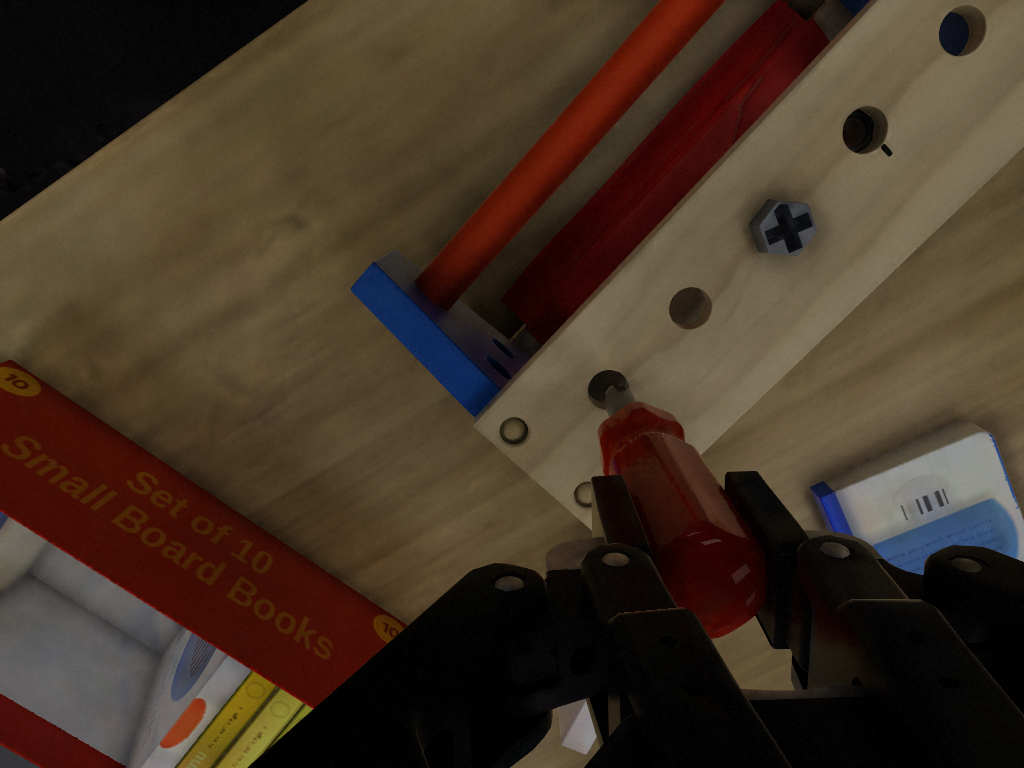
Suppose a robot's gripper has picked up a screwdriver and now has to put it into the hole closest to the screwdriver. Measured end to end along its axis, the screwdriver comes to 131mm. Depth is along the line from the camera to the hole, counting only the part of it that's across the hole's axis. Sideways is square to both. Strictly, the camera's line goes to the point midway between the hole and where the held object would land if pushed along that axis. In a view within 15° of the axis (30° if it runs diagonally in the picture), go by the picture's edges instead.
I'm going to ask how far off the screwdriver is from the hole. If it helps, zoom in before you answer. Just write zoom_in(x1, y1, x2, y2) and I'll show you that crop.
zoom_in(570, 340, 670, 440)
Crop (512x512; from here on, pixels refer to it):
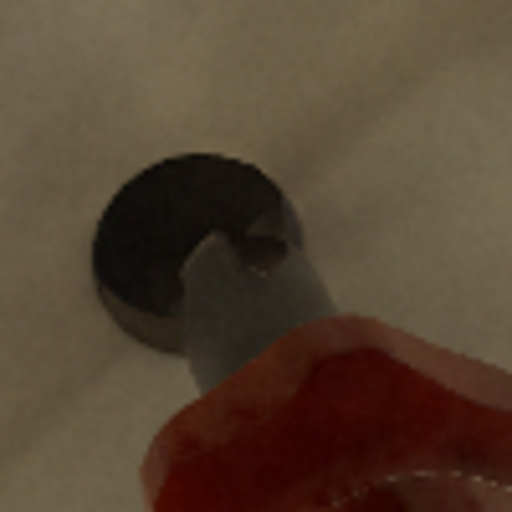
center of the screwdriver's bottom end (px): (225, 258)
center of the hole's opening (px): (198, 256)
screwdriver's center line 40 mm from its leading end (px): (315, 449)
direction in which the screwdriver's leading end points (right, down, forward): [0.00, -0.28, 0.96]
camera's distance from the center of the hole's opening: 26.7 cm
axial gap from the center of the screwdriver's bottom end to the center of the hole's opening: 2.0 mm
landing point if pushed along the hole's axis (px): (221, 250)
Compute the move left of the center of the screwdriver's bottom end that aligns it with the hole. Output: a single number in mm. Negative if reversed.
+1.6
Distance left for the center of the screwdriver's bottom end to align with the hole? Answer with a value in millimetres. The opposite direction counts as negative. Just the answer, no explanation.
+1.6
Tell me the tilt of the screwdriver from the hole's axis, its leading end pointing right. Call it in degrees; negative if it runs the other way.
0
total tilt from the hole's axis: 1°
